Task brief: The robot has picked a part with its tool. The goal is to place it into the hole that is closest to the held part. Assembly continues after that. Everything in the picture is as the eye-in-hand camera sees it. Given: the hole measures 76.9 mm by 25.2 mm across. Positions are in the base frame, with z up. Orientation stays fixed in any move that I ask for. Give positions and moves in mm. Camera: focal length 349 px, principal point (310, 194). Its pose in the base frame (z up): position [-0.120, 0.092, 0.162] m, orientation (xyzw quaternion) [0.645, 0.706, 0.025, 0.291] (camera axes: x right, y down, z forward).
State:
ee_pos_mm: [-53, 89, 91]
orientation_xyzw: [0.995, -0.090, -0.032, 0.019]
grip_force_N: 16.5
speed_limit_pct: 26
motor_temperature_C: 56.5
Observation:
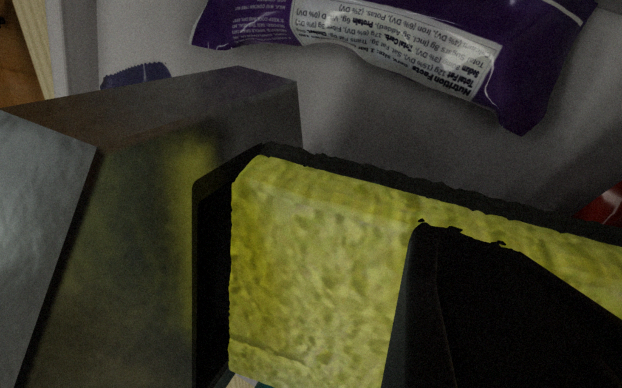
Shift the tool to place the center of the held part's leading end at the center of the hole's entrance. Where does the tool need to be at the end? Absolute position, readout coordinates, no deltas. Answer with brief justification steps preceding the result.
Now at [-53, 89, 91]
Move by [12, -7, 0]
x: -53 + 12 = -41
y: 89 - 7 = 82
z: 91 + 0 = 91
Final answer: [-41, 82, 91]
